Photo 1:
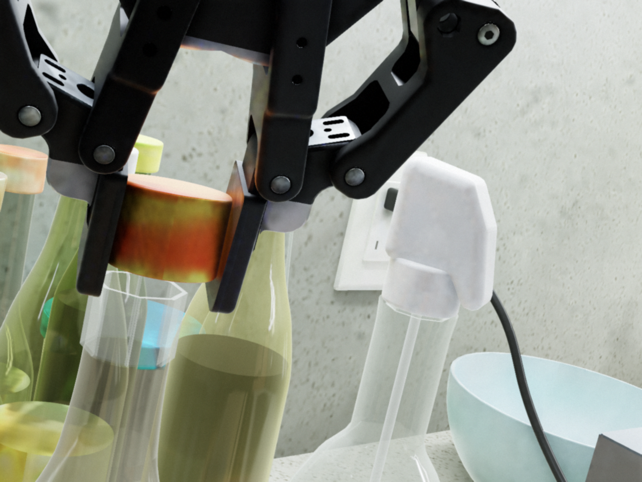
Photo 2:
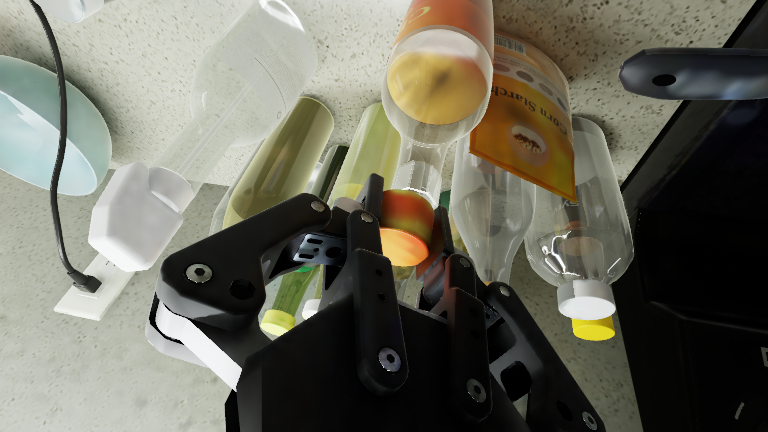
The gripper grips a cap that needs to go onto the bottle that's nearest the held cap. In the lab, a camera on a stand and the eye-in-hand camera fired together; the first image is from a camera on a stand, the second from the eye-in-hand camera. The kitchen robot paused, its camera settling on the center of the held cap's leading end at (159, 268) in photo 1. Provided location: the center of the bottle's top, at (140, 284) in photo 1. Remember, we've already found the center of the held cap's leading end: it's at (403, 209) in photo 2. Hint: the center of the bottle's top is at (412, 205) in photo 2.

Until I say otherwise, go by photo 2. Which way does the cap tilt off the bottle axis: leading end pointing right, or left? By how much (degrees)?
Right, 1 degree
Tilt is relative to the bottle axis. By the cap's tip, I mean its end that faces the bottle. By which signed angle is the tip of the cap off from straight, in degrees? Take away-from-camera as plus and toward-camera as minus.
-2°
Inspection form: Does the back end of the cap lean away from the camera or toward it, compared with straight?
The back end leans 2° away from the camera.
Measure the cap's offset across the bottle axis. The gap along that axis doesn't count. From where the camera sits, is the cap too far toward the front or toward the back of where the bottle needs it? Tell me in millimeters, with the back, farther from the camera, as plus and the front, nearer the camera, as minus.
-1.7 mm
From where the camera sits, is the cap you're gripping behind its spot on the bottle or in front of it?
In front
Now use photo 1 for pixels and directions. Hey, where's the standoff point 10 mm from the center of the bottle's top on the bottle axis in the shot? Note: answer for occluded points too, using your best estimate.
(147, 249)
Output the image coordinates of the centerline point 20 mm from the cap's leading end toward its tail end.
(173, 195)
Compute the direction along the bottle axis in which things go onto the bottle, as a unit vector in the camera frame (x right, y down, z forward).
[-0.22, 0.96, 0.18]
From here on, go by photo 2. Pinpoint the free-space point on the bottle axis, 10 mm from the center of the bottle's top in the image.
(408, 220)
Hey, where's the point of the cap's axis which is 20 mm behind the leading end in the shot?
(394, 244)
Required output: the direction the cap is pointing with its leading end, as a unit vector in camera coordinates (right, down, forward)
[0.22, -0.78, 0.58]
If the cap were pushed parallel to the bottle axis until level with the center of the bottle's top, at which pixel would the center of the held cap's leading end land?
(404, 201)
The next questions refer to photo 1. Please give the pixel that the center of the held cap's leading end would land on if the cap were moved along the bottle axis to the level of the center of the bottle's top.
(156, 287)
